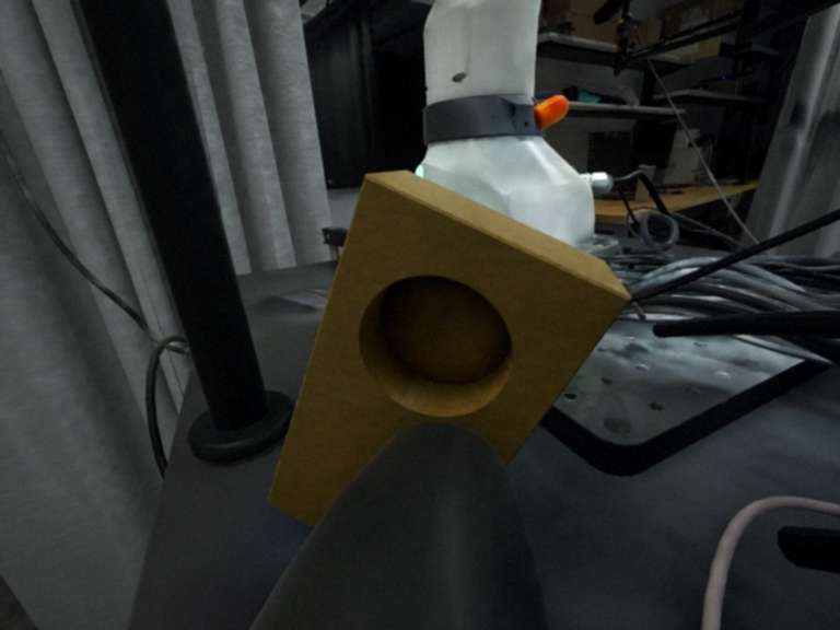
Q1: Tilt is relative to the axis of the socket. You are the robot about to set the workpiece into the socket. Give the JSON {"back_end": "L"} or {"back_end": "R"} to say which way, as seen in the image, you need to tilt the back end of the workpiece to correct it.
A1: {"back_end": "L"}
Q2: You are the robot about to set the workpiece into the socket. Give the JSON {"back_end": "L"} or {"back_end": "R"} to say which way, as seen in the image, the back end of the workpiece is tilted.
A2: {"back_end": "R"}
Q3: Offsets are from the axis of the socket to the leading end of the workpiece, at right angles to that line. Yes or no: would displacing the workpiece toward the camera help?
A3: Yes
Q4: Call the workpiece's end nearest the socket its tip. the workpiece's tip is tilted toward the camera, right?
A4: yes
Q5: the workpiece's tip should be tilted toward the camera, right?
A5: no
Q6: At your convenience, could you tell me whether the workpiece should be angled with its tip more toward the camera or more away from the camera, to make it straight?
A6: Away
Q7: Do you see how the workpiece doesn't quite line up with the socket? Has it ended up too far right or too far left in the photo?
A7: It's ended up too far right.
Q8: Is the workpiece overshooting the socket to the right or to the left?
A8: right
